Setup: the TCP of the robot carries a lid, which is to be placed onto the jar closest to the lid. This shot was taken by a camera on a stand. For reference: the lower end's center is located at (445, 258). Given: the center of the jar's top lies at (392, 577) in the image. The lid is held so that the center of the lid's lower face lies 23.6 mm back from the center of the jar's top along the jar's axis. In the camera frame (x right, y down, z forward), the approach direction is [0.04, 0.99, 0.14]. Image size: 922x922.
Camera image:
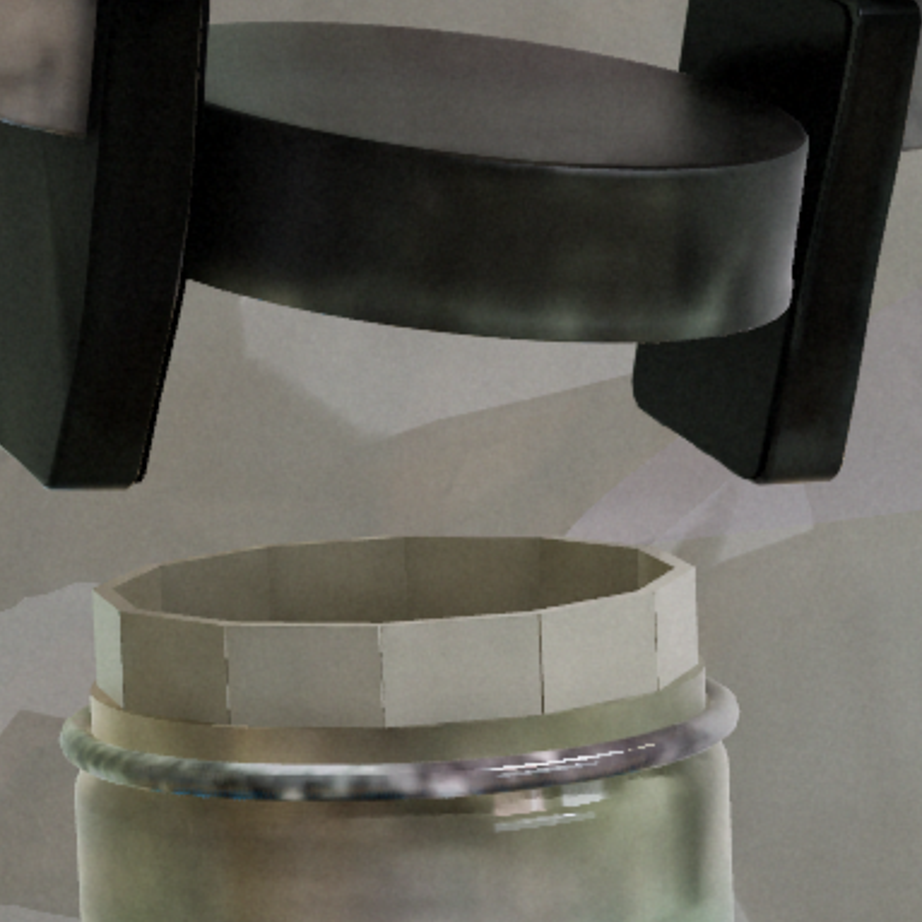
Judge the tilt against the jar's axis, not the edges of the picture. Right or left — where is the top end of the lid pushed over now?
It is pushed over to the right.
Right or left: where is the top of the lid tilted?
right
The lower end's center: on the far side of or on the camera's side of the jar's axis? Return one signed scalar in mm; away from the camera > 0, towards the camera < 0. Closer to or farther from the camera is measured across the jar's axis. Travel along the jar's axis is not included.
-3.6
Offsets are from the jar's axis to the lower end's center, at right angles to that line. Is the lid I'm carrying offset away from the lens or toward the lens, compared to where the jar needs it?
It's offset toward the lens.
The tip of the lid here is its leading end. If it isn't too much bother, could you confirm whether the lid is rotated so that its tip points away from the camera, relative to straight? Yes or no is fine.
Yes
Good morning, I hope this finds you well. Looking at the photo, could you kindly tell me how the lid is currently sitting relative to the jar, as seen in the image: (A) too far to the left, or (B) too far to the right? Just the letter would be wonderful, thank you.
B
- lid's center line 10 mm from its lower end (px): (462, 123)
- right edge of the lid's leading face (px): (789, 297)
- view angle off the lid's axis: 78.1 deg
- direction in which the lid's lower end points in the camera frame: [-0.12, 0.96, 0.25]
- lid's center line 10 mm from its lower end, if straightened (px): (440, 120)
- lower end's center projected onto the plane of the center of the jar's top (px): (459, 582)
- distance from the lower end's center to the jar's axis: 6.0 mm
